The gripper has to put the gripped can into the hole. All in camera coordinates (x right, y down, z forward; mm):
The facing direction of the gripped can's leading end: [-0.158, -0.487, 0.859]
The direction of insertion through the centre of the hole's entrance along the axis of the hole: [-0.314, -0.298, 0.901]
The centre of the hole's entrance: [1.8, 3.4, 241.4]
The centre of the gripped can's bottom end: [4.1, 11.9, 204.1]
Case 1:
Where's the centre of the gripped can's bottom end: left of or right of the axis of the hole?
left
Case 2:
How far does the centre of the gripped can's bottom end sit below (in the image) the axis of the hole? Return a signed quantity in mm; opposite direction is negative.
-3.7
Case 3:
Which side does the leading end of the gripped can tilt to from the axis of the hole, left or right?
right
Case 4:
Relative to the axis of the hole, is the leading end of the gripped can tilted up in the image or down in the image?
up
